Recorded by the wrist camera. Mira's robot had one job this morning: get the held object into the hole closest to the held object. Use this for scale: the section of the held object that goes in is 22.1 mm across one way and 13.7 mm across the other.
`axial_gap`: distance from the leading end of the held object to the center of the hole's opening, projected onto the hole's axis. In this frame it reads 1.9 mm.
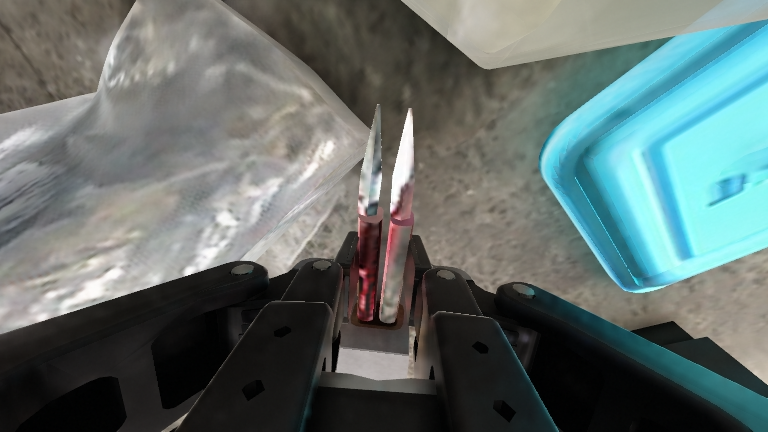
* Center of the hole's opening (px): (377, 313)
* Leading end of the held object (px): (377, 311)
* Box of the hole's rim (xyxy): [355, 302, 399, 326]
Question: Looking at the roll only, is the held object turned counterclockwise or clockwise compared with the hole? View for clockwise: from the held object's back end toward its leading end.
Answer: Counterclockwise
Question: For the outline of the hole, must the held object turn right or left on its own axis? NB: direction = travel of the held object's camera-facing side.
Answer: Left
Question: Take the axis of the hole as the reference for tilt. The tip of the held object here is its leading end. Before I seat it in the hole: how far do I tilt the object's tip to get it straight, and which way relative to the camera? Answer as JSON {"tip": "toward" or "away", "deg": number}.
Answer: {"tip": "toward", "deg": 5.4}
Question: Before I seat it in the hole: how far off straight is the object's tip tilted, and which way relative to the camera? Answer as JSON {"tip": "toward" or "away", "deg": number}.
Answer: {"tip": "away", "deg": 5.4}
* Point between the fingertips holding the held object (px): (383, 253)
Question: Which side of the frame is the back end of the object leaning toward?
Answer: Right
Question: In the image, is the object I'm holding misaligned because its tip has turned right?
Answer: No
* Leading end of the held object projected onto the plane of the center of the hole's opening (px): (377, 313)
